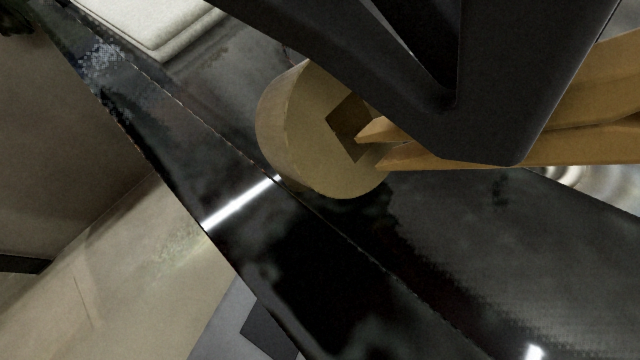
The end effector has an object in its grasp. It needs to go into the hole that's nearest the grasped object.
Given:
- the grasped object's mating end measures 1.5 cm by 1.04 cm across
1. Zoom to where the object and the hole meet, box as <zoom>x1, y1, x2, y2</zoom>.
<zoom>260, 30, 450, 220</zoom>
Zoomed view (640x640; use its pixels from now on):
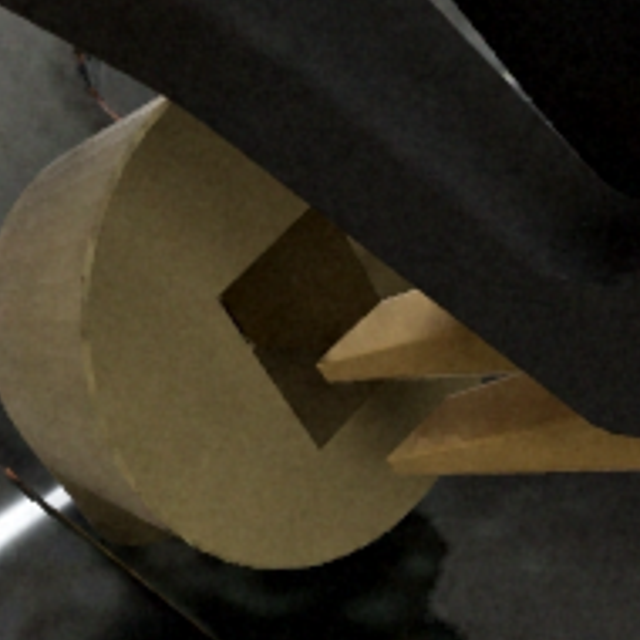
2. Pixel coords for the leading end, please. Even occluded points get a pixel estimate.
(389, 389)
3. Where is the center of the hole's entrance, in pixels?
(321, 327)
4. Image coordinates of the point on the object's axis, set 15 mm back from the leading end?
(490, 370)
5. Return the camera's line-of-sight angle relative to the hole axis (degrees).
38°
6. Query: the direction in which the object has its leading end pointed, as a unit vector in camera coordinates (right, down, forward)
[-0.34, -0.04, 0.94]
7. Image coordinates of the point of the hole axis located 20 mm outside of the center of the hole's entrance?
(470, 328)
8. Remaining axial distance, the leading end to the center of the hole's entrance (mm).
5.8 mm
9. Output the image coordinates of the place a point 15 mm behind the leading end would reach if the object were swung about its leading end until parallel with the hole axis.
(509, 401)
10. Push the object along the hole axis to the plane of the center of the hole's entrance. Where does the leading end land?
(353, 385)
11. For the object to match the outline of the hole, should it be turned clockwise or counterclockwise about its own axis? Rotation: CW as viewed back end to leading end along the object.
Counterclockwise
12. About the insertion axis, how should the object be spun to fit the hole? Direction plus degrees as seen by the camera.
CCW 3°
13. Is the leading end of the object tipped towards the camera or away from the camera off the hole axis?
Away
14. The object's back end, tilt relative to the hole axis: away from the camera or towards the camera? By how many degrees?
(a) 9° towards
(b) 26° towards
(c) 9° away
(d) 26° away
a
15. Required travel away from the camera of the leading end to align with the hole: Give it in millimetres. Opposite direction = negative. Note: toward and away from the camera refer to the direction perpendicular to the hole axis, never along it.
-5.1
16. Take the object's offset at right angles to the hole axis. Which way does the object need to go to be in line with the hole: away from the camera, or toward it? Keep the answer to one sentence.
It needs to go toward the camera.
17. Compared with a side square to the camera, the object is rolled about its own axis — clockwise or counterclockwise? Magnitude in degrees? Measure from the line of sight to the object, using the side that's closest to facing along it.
Counterclockwise, 30°
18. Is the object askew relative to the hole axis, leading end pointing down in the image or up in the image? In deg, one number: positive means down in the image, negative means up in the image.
10
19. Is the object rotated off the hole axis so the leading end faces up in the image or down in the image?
Down
